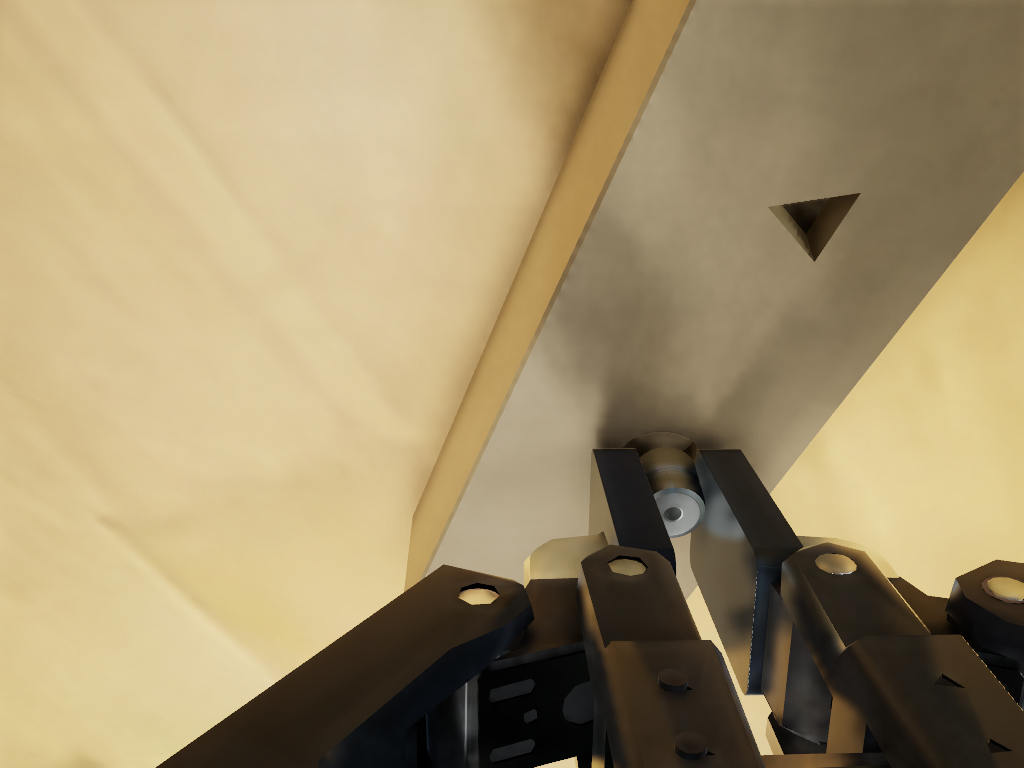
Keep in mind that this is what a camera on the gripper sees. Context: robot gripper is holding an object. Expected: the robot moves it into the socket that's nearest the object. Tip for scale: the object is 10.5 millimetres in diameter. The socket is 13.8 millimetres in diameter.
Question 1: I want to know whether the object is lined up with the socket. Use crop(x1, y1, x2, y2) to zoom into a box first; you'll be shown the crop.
crop(570, 400, 730, 560)
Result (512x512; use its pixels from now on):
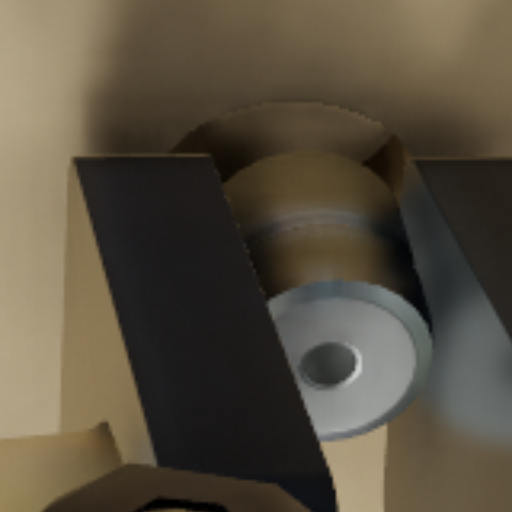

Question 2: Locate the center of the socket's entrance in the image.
(284, 194)

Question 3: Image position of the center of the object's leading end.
(298, 231)

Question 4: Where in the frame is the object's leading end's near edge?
(287, 148)

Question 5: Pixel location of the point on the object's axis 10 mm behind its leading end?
(327, 354)

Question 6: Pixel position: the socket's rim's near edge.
(274, 102)

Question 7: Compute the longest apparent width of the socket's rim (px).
269

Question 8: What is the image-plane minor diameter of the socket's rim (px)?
178

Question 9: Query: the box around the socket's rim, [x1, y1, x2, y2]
[149, 102, 419, 281]

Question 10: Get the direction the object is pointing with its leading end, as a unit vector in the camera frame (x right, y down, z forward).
[-0.02, -0.52, 0.85]

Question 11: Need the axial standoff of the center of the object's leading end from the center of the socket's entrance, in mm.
3

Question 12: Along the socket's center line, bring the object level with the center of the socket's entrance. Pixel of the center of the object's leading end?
(293, 190)

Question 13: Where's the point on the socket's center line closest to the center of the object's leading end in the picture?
(288, 235)

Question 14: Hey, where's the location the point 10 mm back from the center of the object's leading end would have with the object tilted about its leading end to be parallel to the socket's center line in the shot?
(314, 385)

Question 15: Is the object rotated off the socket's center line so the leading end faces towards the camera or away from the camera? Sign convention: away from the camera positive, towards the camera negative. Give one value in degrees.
11.7

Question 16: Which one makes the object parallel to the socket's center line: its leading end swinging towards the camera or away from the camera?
towards

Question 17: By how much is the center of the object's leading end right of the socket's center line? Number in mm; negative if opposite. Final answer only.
1

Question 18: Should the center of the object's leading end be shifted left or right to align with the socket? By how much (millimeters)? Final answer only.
1 mm left
